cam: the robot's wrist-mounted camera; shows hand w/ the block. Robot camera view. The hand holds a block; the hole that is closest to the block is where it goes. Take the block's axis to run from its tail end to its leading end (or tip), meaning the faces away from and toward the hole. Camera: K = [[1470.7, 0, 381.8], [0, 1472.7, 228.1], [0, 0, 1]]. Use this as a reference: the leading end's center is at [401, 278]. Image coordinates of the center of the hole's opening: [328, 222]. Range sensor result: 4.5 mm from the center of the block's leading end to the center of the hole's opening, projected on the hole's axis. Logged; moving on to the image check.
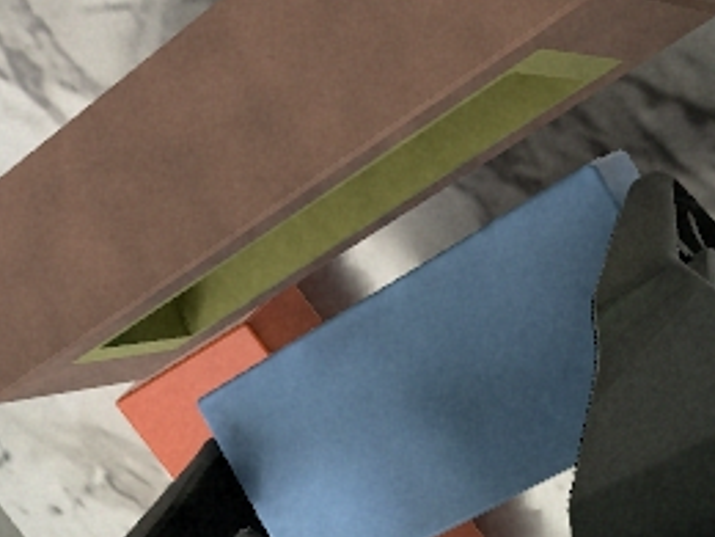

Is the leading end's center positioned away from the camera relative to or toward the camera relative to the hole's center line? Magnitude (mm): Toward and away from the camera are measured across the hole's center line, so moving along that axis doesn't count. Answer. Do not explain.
Away, 20.9 mm

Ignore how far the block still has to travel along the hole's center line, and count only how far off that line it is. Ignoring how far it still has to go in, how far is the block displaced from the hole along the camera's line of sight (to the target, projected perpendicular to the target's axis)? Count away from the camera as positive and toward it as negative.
+20.9 mm

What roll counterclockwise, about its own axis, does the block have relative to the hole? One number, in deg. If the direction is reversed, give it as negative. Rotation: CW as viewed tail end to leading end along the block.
-6

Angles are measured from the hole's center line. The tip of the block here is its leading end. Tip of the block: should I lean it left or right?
Right.

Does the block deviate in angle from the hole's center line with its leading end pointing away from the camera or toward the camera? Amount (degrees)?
Toward, 9°

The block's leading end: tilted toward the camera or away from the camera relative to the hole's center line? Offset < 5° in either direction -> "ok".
Toward

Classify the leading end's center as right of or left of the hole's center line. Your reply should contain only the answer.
Right
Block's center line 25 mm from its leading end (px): [505, 460]
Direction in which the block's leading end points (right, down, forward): [-0.50, -0.86, 0.07]
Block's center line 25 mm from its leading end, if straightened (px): [486, 471]
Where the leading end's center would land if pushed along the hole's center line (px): [386, 245]
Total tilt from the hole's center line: 11°
